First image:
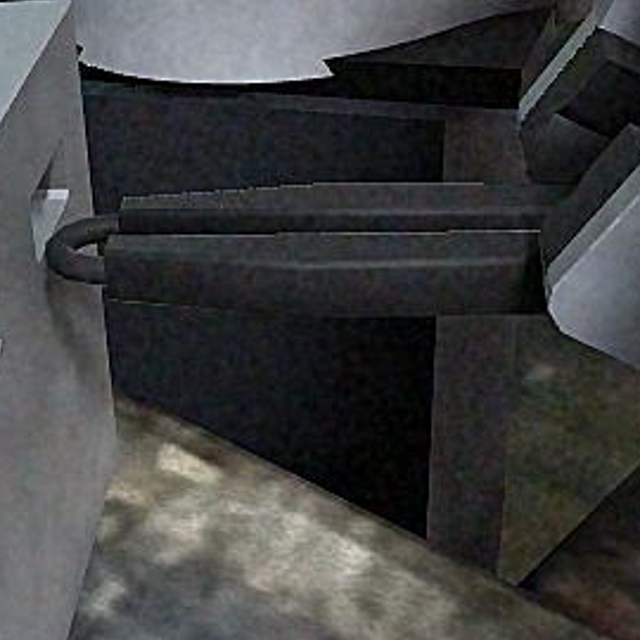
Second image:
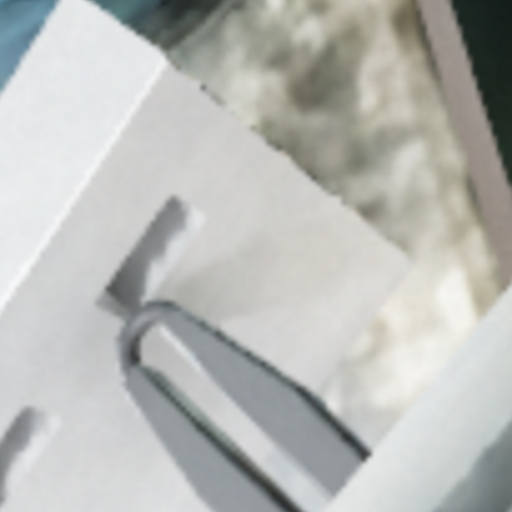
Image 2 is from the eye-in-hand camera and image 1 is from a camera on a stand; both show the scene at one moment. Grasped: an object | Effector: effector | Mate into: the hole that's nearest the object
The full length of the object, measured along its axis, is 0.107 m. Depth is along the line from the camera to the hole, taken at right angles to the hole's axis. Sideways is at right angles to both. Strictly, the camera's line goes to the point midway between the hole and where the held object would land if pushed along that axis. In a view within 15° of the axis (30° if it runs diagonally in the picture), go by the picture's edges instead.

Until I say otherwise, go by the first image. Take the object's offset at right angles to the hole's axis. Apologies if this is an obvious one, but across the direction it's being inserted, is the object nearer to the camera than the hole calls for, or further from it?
nearer
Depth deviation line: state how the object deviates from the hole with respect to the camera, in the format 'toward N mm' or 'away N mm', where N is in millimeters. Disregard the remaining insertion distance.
toward 7.4 mm
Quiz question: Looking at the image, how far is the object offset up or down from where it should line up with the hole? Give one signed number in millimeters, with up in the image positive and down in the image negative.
-7.0 mm
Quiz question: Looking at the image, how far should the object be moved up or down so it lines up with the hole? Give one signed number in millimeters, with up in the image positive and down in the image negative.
+7.0 mm
